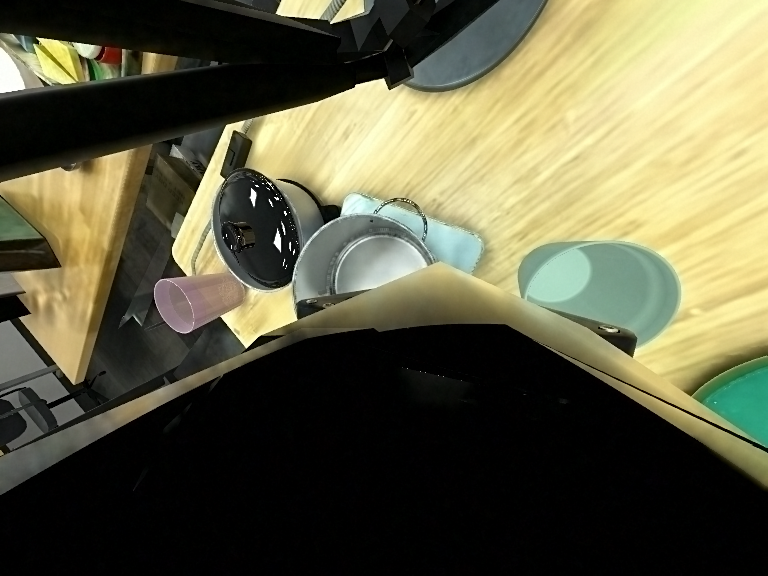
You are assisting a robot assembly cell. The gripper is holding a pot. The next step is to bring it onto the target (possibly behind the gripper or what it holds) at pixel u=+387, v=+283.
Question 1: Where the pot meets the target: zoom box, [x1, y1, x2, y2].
[250, 180, 520, 450]
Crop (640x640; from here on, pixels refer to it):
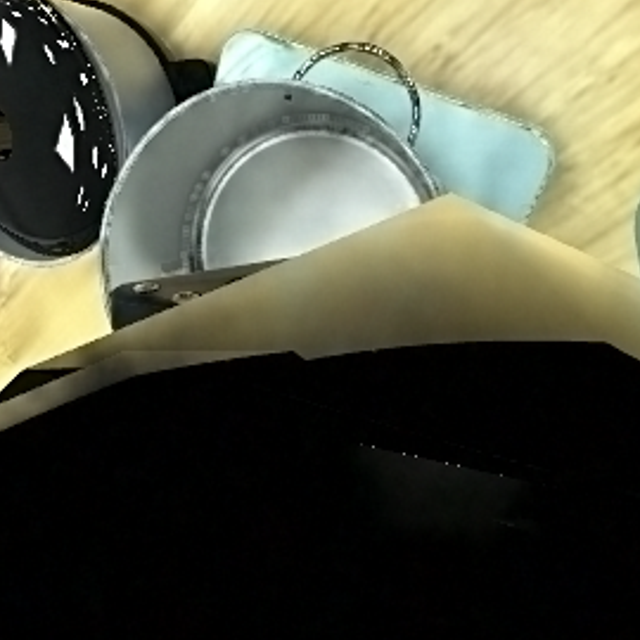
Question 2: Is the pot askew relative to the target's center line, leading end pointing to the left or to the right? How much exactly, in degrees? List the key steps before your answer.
Leading end at (311, 253)
10 mm back along its center line: (304, 256)
If it were straight, that would be at (302, 259)
The difference has a component of 2.2 px to the right
At about 2.35 px/mm, that's 2.2 / 2.35 = 0.9 mm
Its rear end leans asin(0.9 / 10) = 5° that way, so its leading end points to the left
=> left, 5°
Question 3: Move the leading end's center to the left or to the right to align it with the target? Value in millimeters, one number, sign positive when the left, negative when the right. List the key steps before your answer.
Leading end at (311, 253), target at (326, 244)
Gap along the axis ≈ 20.4 mm
Pushed straight on, it lands at (327, 240)
Its miss has a component of 0.6 px to the right
Scale that way ≈ 2.11 px/mm
Offset = 0.6 / 2.11 = 0.3 mm
=> 0.3
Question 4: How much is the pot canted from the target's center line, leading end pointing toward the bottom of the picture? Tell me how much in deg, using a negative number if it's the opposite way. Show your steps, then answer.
Leading end at (311, 253)
10 mm back along its center line: (304, 256)
If it were straight, that would be at (302, 259)
The difference has a component of 3.9 px toward the top of the picture
At about 2.39 px/mm, that's 3.9 / 2.39 = 1.6 mm
Its rear end leans asin(1.6 / 10) = 9° that way, so its leading end points toward the bottom of the picture
=> 9
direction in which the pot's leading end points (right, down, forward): [0.25, -0.13, 0.96]
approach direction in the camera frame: [0.34, -0.28, 0.90]
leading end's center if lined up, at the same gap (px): (310, 256)
